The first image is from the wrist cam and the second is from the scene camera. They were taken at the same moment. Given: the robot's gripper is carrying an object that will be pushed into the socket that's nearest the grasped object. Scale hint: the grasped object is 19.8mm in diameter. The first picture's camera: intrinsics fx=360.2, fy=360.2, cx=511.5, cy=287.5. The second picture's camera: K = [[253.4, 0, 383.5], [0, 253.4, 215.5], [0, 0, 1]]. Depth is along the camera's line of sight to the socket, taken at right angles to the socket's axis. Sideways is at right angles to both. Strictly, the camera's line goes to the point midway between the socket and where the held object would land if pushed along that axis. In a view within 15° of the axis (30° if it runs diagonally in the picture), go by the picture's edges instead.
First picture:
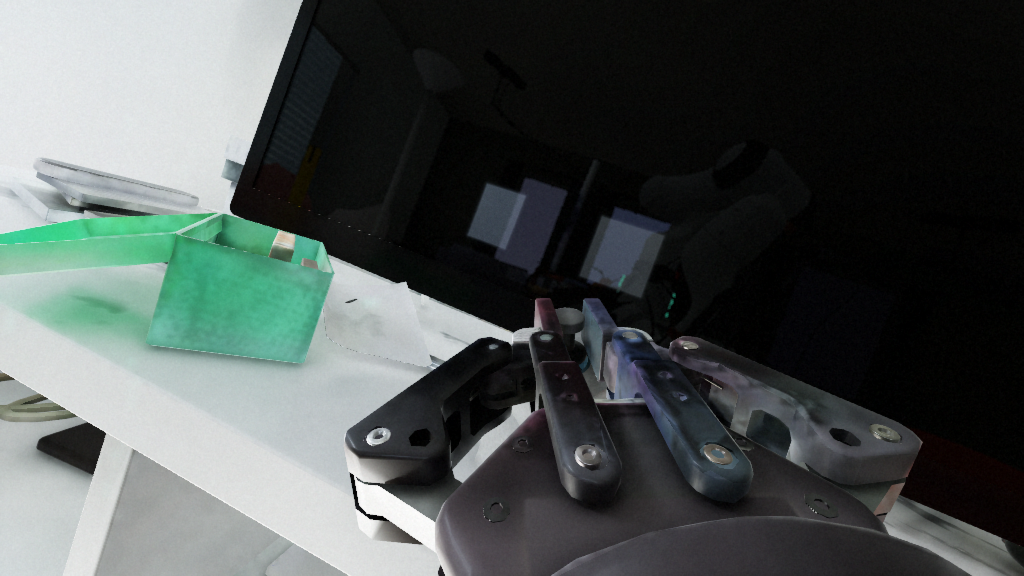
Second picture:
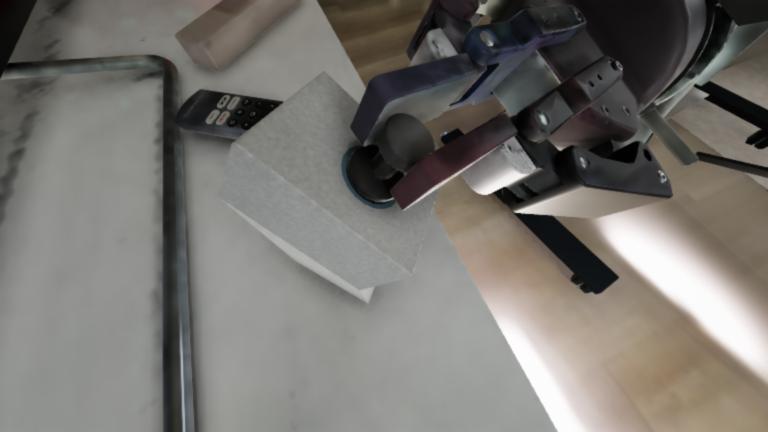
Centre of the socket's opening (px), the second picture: (373, 176)
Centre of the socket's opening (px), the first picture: (566, 357)
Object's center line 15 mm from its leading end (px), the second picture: (398, 151)
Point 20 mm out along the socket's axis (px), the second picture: (412, 143)
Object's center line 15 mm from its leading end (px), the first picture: (566, 328)
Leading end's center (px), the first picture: (565, 354)
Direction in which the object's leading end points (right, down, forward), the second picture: [-0.47, 0.31, 0.82]
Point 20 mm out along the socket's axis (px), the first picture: (567, 326)
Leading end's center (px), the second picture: (374, 175)
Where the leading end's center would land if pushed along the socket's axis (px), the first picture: (565, 357)
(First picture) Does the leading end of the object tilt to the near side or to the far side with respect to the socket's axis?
Near side
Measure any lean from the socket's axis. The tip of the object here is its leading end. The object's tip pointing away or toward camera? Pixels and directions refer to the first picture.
toward
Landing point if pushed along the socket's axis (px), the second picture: (372, 177)
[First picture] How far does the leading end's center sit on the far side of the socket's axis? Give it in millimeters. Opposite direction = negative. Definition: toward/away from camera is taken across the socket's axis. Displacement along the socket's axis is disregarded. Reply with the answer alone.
0
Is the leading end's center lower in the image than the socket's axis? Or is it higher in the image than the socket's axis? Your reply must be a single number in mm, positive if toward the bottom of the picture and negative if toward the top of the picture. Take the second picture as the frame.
0
